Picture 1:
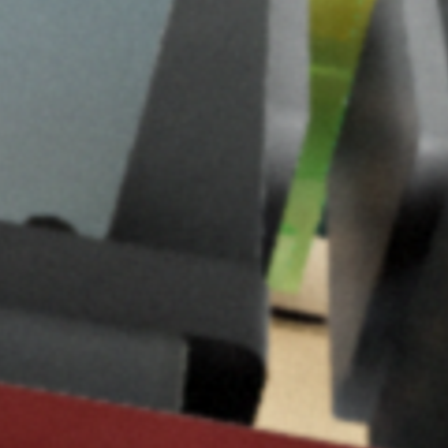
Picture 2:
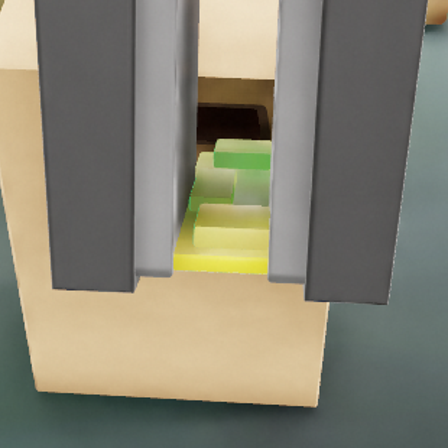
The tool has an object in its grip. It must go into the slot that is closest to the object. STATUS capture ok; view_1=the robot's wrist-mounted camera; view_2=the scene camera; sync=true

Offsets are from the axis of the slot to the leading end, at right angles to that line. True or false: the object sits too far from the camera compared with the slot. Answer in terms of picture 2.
True
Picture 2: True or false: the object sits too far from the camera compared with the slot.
True
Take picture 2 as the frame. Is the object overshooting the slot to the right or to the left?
right
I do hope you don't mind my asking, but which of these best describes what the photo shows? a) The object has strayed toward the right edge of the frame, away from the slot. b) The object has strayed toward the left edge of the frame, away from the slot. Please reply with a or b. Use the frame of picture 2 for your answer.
a
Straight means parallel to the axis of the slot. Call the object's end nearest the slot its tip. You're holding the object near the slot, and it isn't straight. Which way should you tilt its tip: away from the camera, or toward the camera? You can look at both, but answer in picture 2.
toward
